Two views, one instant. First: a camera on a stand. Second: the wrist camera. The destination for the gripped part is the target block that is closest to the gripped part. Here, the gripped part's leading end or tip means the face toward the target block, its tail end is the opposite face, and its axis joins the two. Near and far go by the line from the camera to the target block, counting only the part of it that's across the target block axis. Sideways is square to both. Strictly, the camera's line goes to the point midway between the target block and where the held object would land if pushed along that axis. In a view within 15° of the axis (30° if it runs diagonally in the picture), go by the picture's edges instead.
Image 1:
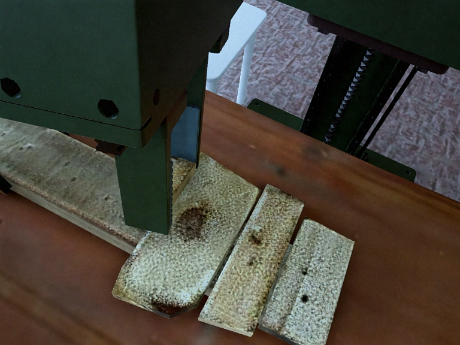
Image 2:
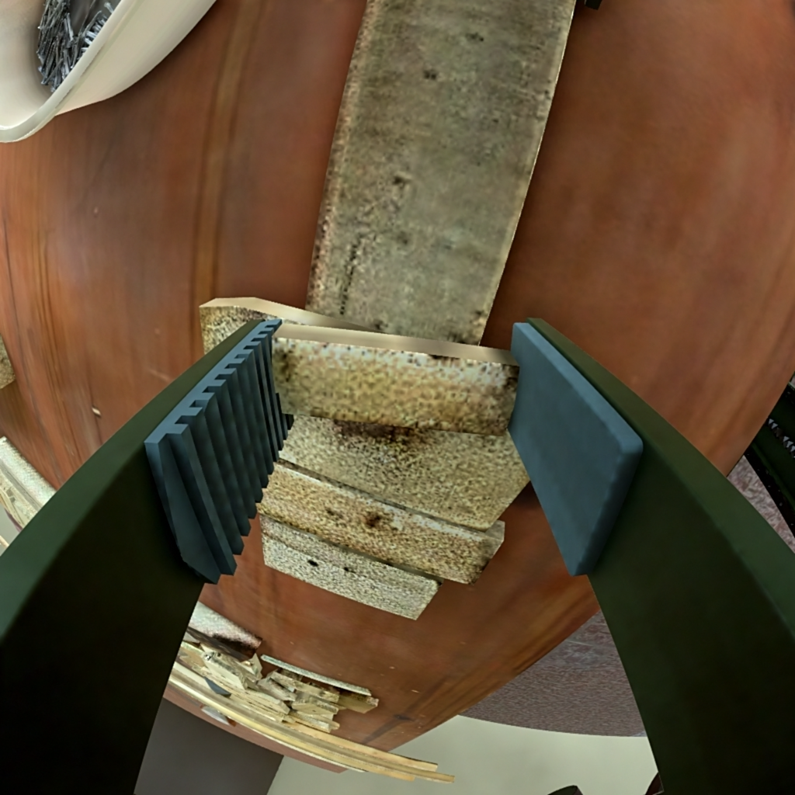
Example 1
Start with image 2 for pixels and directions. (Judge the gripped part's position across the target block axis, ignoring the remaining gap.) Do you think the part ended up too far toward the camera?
Yes

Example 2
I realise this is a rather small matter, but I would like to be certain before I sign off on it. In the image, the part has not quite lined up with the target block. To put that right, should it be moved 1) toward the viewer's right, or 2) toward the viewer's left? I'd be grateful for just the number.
2

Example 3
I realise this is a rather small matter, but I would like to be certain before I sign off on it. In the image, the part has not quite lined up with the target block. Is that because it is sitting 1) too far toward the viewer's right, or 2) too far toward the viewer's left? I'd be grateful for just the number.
1

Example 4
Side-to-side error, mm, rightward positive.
1 mm

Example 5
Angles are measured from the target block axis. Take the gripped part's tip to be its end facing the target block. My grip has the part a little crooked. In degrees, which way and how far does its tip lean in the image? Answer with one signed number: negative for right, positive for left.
13°

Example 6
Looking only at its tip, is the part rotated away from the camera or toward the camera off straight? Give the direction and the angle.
Away from the camera, 8°
